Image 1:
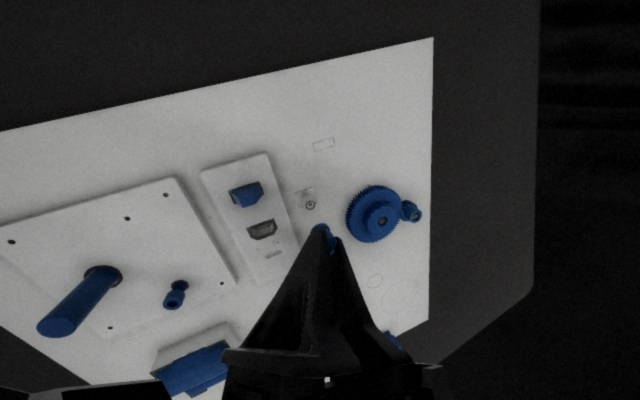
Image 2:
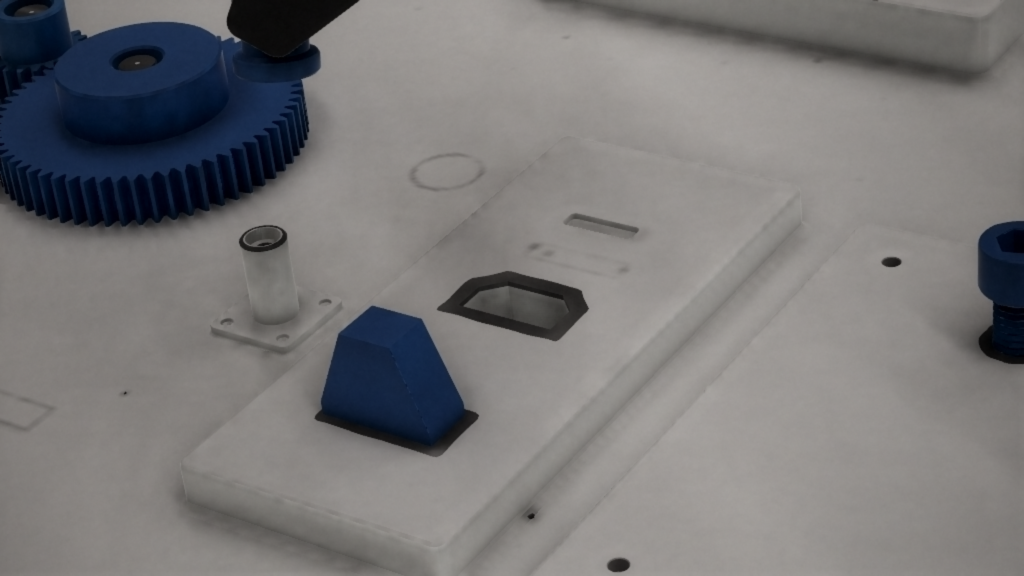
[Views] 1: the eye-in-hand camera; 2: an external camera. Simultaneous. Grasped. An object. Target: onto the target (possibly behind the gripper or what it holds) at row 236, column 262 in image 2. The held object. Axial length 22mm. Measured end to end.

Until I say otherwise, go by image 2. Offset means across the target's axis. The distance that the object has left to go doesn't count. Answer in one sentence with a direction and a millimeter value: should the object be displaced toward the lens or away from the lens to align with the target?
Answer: It should be displaced 2.9 mm toward the lens.
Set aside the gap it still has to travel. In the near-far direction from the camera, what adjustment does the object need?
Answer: Move it nearer the camera.
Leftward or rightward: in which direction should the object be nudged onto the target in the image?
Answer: Leftward
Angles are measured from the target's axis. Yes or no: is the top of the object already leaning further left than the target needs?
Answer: no
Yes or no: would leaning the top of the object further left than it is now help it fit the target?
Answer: yes
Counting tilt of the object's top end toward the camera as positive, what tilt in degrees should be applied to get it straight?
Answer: 10°
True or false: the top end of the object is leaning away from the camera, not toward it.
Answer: True
